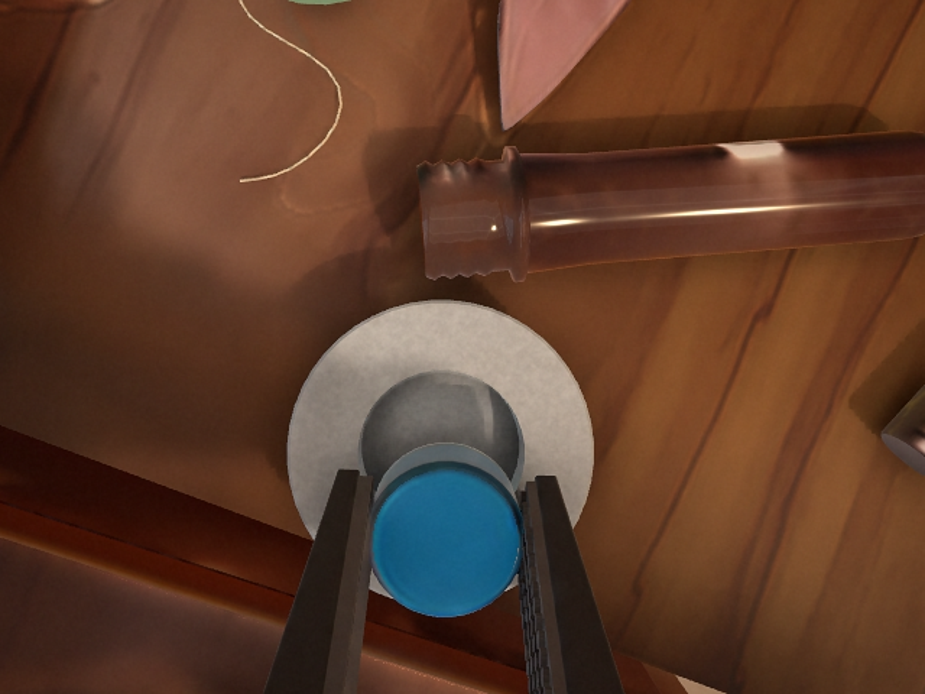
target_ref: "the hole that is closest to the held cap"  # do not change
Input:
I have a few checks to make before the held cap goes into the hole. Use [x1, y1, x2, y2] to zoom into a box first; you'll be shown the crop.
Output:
[240, 260, 670, 690]
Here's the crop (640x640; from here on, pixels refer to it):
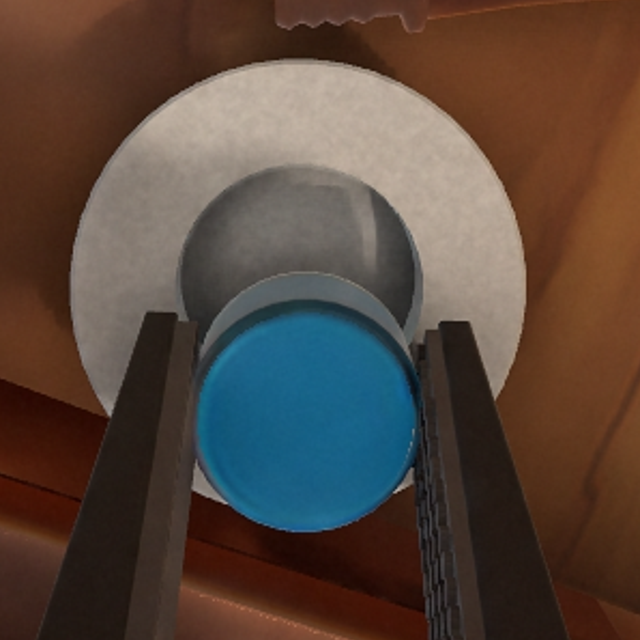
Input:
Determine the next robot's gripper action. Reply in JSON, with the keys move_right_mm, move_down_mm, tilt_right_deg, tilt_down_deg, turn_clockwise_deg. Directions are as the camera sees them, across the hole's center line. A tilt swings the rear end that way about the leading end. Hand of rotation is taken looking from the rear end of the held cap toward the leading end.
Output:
{"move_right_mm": -0.7, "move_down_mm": -12.8, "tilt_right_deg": 1, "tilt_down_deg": -4, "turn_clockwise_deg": 0}
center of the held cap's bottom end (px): (305, 377)
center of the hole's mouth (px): (299, 288)
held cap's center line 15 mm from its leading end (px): (305, 407)
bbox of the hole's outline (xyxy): [175, 164, 423, 412]
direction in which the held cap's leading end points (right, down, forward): [-0.02, -0.09, 1.00]
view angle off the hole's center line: 8°
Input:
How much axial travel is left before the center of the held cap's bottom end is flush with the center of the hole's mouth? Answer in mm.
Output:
Unclear when looking along the axis: roughly 0 to 16 mm. A look from the side would help.
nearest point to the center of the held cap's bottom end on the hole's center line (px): (300, 291)
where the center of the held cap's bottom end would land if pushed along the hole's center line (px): (304, 372)
